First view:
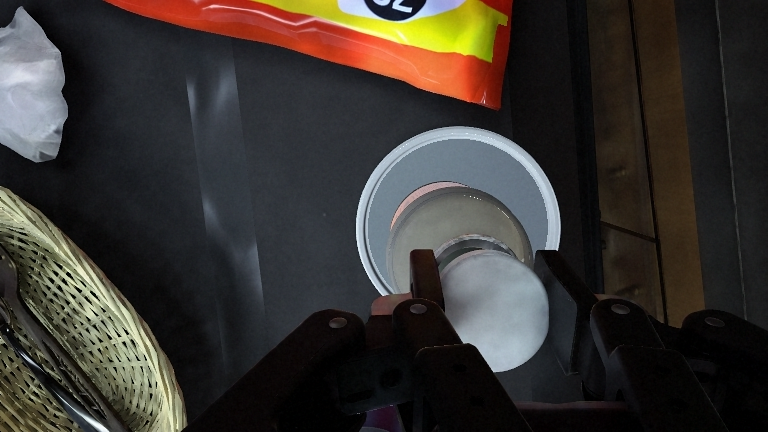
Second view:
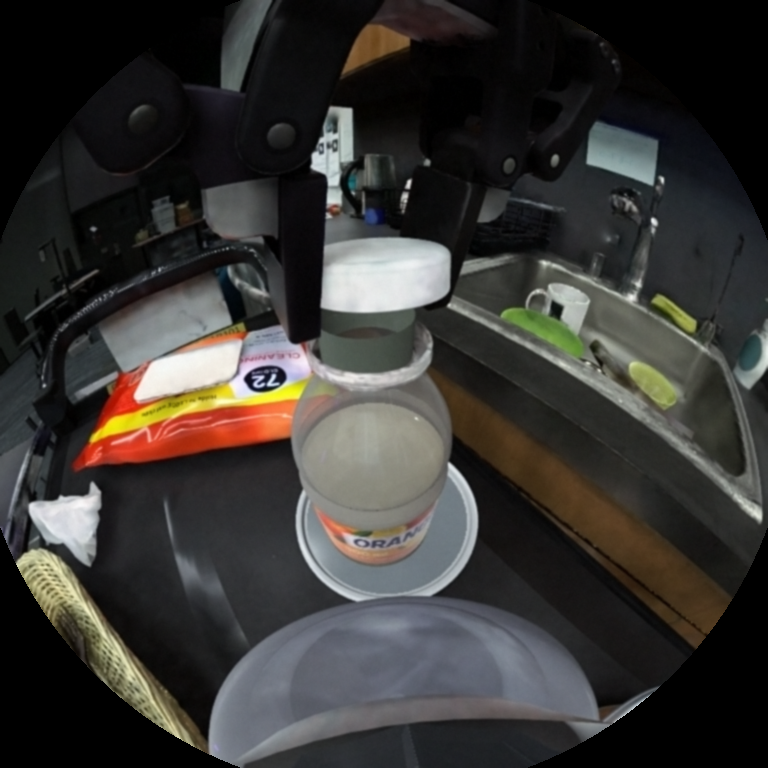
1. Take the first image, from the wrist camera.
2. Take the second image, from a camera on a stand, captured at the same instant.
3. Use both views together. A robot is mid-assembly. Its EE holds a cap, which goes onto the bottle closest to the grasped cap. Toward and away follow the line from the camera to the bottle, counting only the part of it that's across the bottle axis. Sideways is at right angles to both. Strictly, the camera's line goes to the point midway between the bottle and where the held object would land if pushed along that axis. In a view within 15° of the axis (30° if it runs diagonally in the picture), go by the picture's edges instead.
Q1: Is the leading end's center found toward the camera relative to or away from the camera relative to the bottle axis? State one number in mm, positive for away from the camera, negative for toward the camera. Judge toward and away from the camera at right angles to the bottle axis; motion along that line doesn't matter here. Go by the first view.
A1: +2.6

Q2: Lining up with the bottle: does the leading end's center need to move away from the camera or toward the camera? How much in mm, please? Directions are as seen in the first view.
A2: Toward, 2.6 mm

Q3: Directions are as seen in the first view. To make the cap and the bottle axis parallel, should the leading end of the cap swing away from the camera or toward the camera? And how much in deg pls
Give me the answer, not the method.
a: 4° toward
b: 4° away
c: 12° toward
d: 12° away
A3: a
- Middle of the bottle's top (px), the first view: [475, 287]
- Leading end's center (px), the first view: [486, 307]
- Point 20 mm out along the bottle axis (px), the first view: [485, 303]
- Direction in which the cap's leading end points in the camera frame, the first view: [0.05, -0.03, 1.00]
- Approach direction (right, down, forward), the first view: [0.04, -0.10, 0.99]
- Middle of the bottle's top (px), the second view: [368, 335]
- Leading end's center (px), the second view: [375, 285]
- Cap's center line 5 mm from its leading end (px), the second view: [374, 265]
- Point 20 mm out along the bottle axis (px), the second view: [366, 264]
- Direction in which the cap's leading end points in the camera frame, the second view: [0.05, 0.79, 0.61]
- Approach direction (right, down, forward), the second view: [0.01, 0.75, 0.66]
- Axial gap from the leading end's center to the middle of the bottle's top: 15.1 mm
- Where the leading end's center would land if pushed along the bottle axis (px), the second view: [377, 337]
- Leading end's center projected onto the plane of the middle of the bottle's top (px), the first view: [479, 294]

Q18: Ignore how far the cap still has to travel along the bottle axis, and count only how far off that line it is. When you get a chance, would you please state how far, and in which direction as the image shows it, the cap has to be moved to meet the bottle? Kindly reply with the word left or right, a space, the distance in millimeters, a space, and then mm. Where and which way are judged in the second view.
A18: left 2.2 mm
